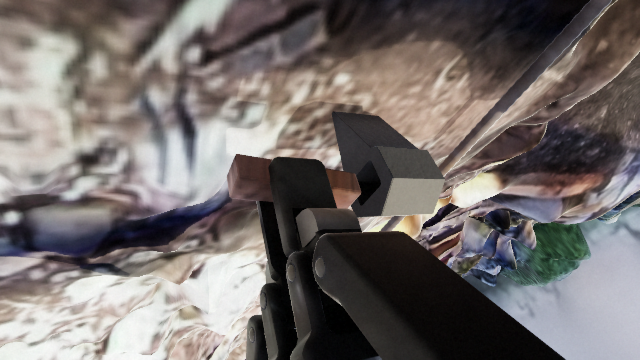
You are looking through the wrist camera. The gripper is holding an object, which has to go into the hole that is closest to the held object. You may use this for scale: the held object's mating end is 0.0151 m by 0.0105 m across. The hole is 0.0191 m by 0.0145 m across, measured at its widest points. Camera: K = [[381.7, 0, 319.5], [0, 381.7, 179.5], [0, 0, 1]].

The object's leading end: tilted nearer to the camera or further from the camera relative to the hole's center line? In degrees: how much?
nearer, 4°

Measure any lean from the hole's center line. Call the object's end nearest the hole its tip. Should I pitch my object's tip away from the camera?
Yes.

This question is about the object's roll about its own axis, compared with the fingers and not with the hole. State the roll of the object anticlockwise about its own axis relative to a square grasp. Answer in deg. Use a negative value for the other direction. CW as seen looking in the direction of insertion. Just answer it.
0

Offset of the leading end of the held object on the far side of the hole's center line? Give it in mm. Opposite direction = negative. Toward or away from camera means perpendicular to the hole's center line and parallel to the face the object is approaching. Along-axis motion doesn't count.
-13

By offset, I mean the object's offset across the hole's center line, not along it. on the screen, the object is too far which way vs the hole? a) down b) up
a

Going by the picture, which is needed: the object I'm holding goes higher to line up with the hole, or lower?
higher

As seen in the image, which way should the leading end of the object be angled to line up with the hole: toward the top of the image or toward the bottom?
top

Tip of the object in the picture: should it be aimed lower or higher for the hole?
higher

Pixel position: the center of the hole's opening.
(365, 183)

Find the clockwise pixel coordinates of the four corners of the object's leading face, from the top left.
(358, 173), (364, 193), (346, 211), (341, 192)

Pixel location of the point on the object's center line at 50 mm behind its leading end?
(237, 179)

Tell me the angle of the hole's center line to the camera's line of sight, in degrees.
50°

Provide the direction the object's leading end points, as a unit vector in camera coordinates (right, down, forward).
[0.87, 0.11, 0.47]

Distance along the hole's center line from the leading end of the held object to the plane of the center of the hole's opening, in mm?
18 mm

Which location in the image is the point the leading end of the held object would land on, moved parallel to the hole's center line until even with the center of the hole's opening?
(384, 192)

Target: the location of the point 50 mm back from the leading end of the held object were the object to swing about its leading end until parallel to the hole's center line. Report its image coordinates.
(239, 193)

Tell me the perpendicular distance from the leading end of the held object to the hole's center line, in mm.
14 mm
